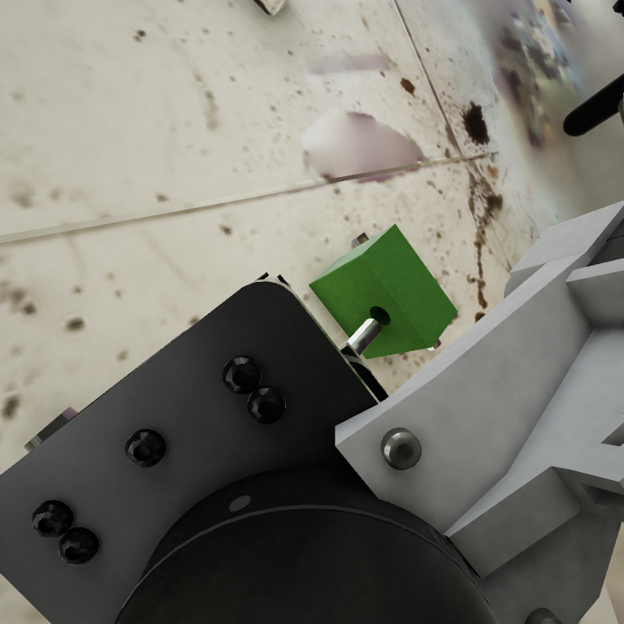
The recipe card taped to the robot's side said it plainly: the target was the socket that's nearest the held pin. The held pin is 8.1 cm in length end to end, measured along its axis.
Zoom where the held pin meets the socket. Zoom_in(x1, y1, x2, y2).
zoom_in(330, 290, 430, 390)
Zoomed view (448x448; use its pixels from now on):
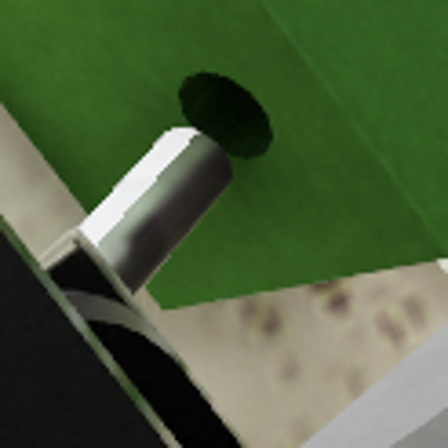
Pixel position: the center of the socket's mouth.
(225, 115)
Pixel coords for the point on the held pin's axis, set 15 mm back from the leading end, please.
(124, 242)
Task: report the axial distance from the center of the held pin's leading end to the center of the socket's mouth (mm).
1.5 mm
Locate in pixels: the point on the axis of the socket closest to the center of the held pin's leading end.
(217, 124)
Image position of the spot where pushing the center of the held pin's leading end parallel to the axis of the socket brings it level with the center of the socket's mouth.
(204, 152)
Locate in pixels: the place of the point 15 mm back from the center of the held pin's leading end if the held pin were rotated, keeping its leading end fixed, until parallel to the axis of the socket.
(121, 246)
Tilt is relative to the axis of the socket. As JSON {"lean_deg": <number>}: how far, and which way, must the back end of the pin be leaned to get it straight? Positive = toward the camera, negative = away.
{"lean_deg": -4.0}
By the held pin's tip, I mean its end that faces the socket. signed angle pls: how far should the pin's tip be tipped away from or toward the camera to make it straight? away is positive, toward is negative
-4.0°
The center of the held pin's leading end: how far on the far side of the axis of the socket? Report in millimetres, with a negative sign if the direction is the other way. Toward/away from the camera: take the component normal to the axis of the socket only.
7.7
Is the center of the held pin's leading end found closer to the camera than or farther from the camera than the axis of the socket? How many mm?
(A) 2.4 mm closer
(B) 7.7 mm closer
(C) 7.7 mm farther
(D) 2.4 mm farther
C
